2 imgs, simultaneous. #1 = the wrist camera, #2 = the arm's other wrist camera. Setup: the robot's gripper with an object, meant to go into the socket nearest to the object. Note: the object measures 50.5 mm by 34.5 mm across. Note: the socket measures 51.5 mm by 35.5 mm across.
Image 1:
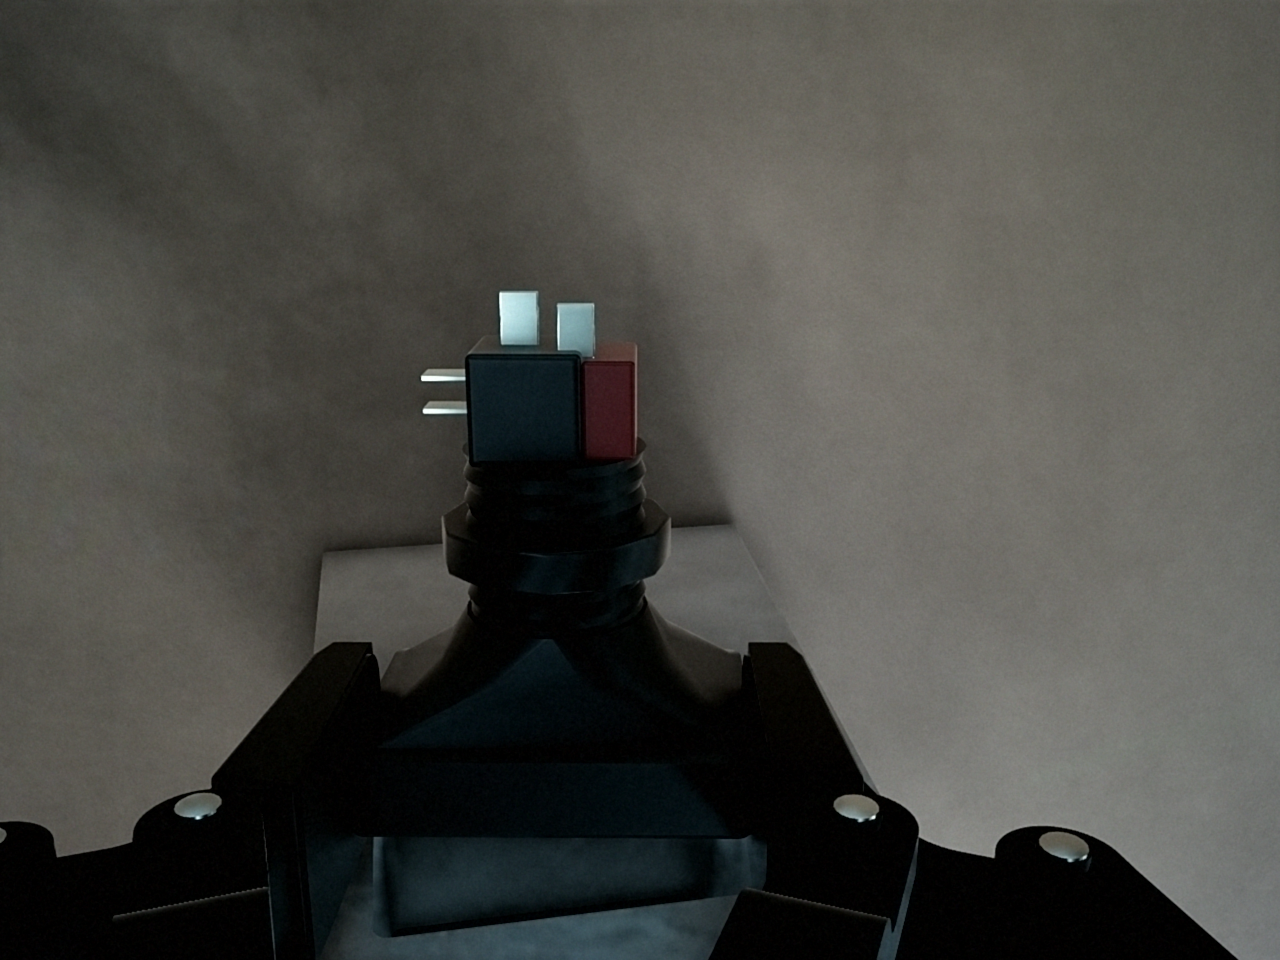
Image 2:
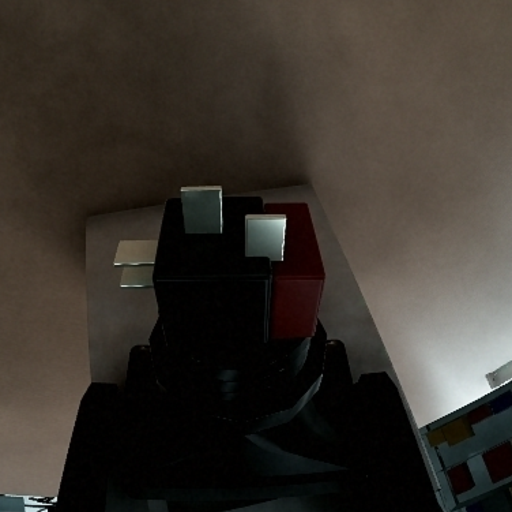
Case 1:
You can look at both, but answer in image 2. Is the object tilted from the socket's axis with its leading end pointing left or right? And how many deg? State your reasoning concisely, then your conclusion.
Leading end at (240, 429)
50 mm back along its center line: (236, 278)
If it were straight, that would be at (249, 336)
The difference has a component of 14.5 px left
At about 7.64 px/mm, that's 14.5 / 7.64 = 1.9 mm
Its back end leans asin(1.9 / 50) = 2° that way, so its leading end points right
Answer: 2 deg right

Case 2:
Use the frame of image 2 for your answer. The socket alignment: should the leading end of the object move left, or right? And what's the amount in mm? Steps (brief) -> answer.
Leading end at (240, 429), socket at (240, 436)
Gap along the axis ≈ 8.6 mm
Pushed straight in, it lands at (239, 437)
Its miss has a component of 0.3 px left
Scale that way ≈ 4.03 px/mm
Offset = 0.3 / 4.03 = 0.1 mm
Answer: 0.1 mm right

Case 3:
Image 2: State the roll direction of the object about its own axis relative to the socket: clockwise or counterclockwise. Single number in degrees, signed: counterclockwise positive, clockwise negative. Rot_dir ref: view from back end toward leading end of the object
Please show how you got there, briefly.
Across its leading end, its midline runs from (132, 429) to (347, 422)
Matched to the socket, that would run from (133, 449) to (342, 404)
So it's rolled about 11° clockwise
Answer: -11

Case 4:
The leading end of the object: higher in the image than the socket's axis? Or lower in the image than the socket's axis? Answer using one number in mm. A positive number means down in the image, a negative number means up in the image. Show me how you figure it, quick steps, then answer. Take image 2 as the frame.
Leading end at (240, 429), socket at (240, 436)
Gap along the axis ≈ 8.6 mm
Pushed straight in, it lands at (239, 437)
Its miss has a component of 1.6 px down in the image
Scale that way ≈ 3.82 px/mm
Offset = 1.6 / 3.82 = 0.4 mm
Answer: 0.4

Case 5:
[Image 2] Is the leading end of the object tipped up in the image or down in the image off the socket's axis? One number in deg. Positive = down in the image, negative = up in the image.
11

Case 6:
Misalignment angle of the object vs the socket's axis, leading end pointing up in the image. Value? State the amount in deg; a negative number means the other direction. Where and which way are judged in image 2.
-11
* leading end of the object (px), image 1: (561, 771)
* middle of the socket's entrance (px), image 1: (562, 818)
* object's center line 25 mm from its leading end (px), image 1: (557, 598)
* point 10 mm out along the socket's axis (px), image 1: (562, 761)
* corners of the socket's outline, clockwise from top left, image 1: (374, 755), (711, 722), (776, 889), (372, 939)
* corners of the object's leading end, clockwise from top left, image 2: (139, 368), (335, 362), (360, 490), (126, 499)
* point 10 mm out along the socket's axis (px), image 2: (241, 426)
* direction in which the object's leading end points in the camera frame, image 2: [-0.04, 0.75, 0.67]
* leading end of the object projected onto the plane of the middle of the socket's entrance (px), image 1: (561, 820)

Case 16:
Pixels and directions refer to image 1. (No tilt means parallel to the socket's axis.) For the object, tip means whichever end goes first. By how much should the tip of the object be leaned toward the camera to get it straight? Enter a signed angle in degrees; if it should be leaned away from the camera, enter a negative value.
-11°

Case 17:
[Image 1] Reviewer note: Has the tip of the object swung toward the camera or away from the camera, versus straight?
The tip has swung 11° toward the camera.
